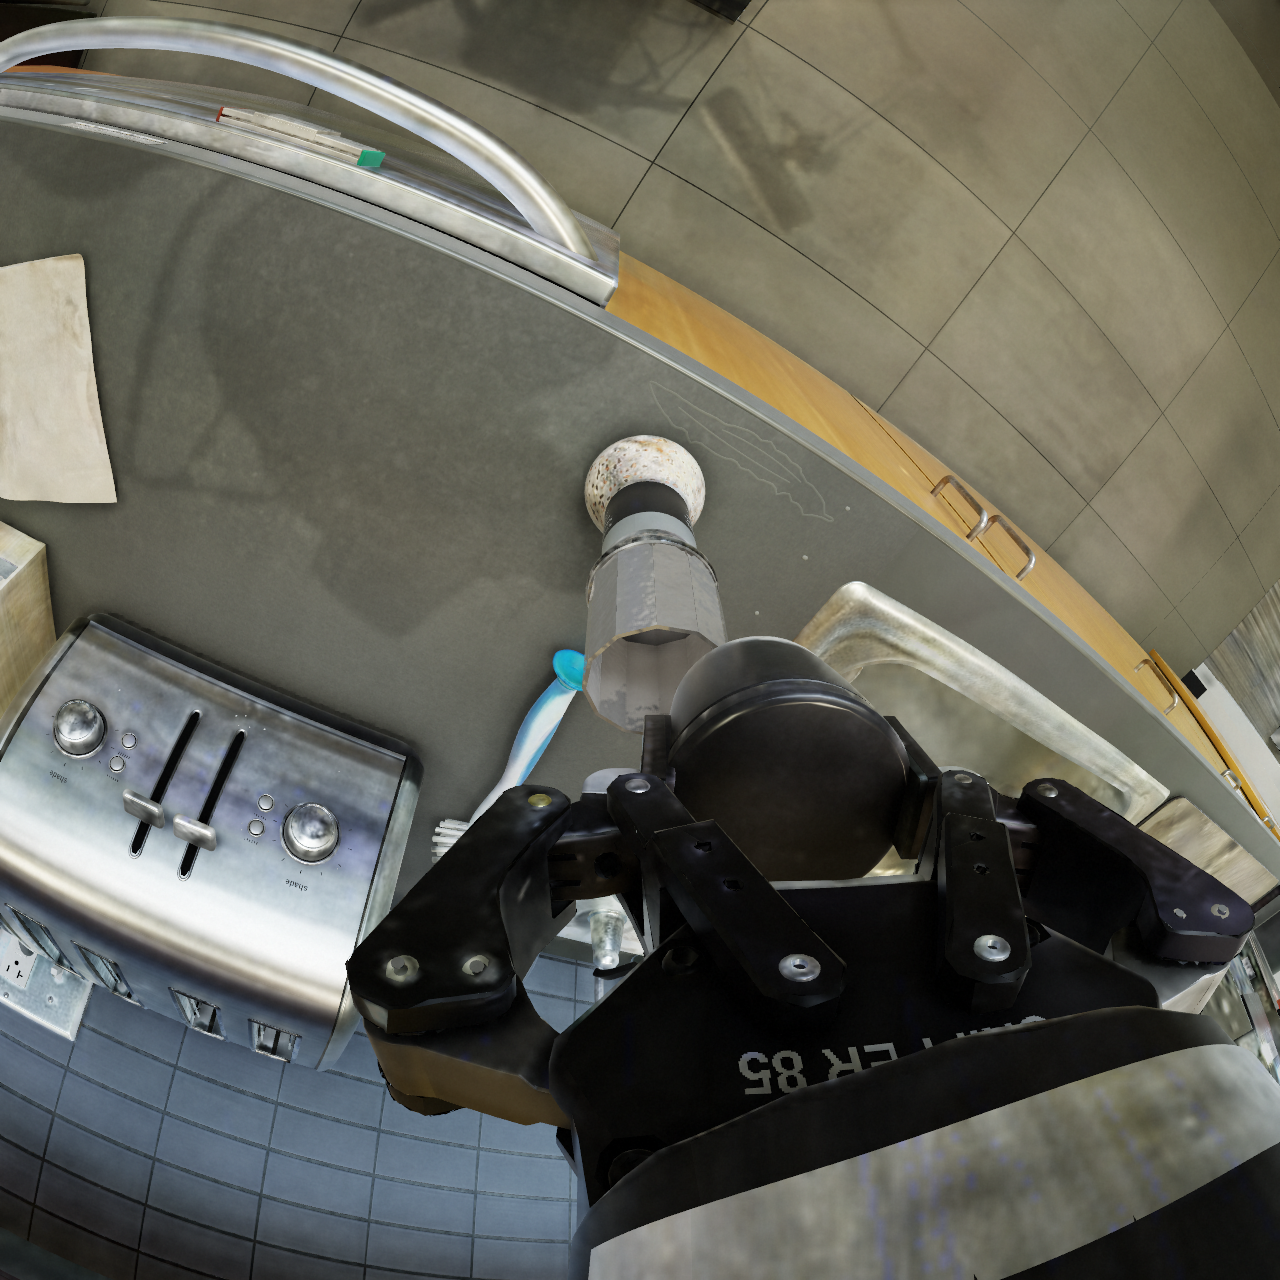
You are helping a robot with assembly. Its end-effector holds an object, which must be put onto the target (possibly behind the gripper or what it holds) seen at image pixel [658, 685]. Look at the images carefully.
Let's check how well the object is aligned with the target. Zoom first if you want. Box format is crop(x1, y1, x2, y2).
crop(450, 360, 1060, 970)
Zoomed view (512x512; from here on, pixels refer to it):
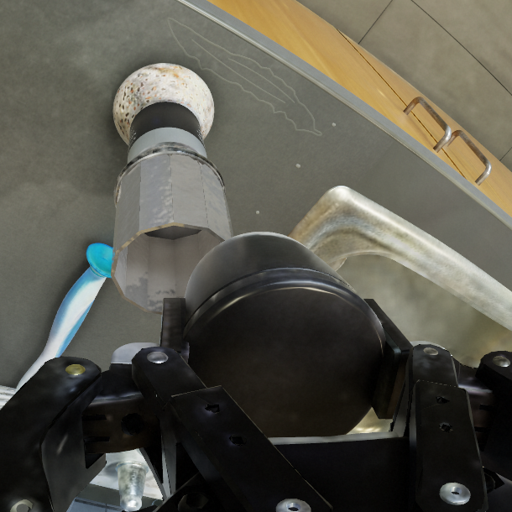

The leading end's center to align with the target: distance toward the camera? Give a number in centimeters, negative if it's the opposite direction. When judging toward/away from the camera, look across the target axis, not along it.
-0.3

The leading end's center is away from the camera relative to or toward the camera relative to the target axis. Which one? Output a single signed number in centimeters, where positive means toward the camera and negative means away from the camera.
0.3

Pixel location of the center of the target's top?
(175, 273)

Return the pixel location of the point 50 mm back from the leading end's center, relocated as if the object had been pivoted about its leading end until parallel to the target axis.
(280, 423)

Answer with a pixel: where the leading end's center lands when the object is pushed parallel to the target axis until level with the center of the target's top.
(248, 257)

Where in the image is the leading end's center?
(257, 299)

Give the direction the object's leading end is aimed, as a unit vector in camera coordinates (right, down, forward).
[0.03, -0.32, 0.95]

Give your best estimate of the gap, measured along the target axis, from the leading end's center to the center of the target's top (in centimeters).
2.2 cm

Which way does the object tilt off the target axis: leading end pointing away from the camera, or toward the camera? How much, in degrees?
away, 21.0°

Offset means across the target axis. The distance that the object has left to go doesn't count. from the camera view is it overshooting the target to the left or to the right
to the right

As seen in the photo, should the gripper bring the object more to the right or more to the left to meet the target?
It should bring it more to the left.
